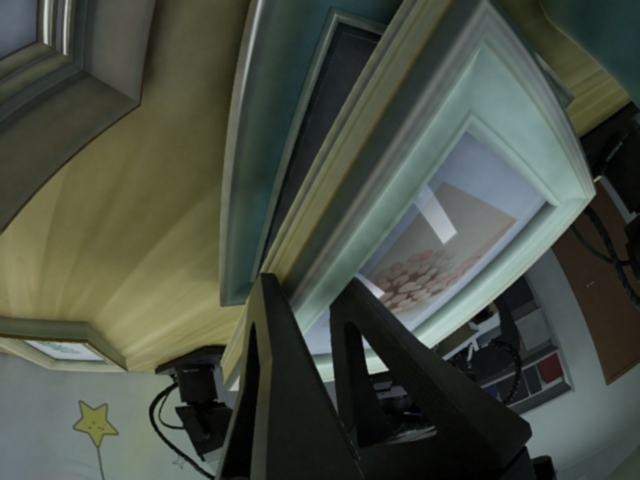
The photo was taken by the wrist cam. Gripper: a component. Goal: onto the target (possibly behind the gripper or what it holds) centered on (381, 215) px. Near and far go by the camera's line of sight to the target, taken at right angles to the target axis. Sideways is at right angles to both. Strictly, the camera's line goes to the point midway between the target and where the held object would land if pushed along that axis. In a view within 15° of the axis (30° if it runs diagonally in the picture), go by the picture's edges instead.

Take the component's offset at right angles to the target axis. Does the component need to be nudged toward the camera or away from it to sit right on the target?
Toward it
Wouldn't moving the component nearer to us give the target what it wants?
Yes
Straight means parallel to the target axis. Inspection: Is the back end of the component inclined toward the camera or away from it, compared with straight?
The back end is inclined 11° toward the camera.
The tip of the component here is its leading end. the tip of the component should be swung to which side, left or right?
right
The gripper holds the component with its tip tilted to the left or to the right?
The tip is tilted to the left.
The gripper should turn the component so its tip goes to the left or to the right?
So the tip goes to the right.
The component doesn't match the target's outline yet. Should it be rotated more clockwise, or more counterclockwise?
It should be rotated more counterclockwise.
